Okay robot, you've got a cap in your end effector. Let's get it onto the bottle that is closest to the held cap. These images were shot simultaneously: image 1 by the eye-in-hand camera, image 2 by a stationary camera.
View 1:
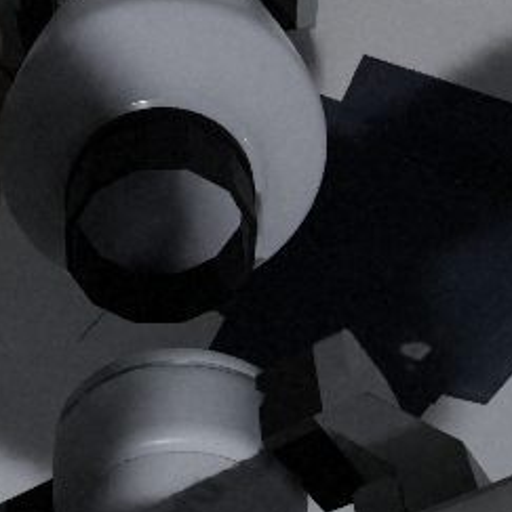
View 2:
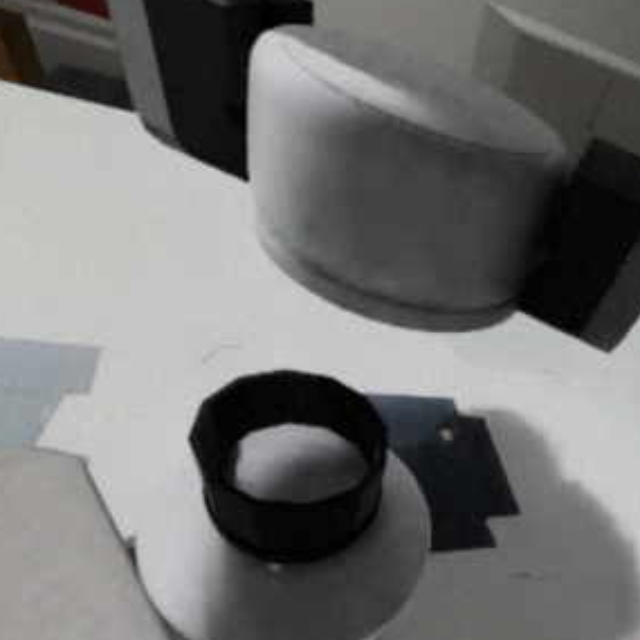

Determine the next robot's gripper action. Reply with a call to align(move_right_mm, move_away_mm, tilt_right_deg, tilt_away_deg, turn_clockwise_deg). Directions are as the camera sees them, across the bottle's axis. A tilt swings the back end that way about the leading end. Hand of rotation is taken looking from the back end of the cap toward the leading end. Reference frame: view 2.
align(-14.1, -11.0, 0, 0, 0)
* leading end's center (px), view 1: (176, 440)
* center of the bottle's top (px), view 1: (159, 247)
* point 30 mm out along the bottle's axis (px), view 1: (161, 353)
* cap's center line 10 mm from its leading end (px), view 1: (178, 484)
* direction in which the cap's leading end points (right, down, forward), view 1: [0.07, -0.66, 0.75]
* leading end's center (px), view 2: (400, 251)
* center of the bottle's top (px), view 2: (296, 432)
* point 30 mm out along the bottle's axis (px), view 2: (292, 274)
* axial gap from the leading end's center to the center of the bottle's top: 30.9 mm
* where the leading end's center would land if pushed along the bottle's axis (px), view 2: (374, 401)
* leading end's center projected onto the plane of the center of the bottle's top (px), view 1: (173, 327)
